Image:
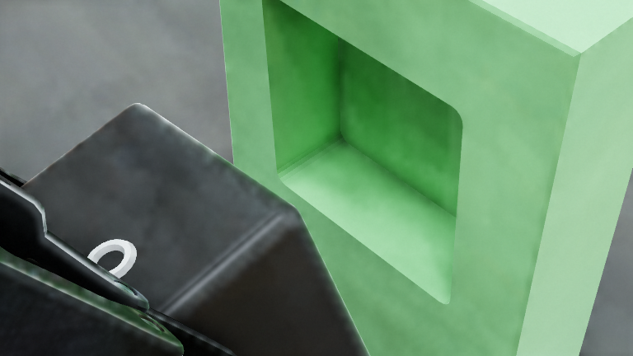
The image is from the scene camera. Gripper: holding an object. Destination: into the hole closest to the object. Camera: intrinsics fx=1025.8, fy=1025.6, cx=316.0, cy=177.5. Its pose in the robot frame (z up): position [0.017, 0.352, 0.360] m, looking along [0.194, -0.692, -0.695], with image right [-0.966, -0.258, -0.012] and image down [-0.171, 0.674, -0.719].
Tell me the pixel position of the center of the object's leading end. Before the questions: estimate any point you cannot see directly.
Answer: x=262, y=240

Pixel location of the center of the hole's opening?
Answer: x=356, y=151

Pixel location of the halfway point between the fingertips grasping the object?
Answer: x=147, y=323

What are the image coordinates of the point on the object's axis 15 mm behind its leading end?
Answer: x=220, y=275

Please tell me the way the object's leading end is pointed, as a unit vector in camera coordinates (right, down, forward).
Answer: [0.73, -0.61, 0.31]

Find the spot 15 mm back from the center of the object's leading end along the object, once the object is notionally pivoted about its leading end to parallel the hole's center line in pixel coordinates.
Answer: x=219, y=269

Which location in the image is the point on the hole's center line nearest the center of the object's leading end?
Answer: x=253, y=220

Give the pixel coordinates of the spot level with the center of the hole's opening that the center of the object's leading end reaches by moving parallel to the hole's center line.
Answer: x=364, y=170

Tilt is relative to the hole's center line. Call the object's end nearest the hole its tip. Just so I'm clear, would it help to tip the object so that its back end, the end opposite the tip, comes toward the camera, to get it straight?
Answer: Yes

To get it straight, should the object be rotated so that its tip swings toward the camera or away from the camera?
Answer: Away from the camera

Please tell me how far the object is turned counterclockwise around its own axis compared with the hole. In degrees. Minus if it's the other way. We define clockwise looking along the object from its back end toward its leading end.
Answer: 11

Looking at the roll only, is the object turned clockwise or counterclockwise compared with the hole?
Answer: Counterclockwise

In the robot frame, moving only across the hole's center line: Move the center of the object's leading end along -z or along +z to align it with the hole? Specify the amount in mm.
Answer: +z, 5.3 mm

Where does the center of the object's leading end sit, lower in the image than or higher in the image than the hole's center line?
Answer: Lower

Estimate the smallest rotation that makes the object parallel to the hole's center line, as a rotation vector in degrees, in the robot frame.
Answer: [11, -7, 2]

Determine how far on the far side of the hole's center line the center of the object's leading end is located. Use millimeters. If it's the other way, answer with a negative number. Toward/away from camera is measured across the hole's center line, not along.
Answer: 2.3

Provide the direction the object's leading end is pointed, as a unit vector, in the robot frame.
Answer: [-0.53, -0.82, 0.22]
